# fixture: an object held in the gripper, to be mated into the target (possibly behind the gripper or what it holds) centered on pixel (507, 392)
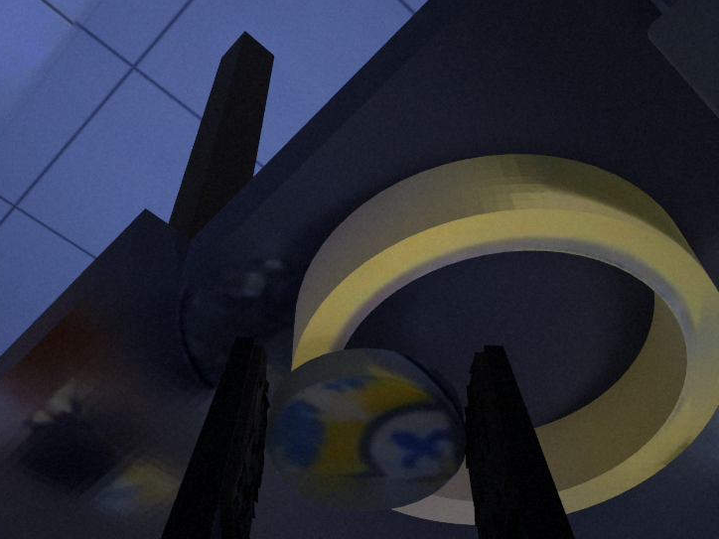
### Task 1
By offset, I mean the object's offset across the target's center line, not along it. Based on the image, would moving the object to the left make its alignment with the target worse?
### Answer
Yes
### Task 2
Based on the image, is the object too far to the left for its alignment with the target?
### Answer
Yes
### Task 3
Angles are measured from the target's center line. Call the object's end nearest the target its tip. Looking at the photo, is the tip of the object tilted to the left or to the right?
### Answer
To the right.
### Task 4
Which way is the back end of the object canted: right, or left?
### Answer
It's canted left.
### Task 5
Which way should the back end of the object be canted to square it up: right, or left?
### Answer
It should be canted right.
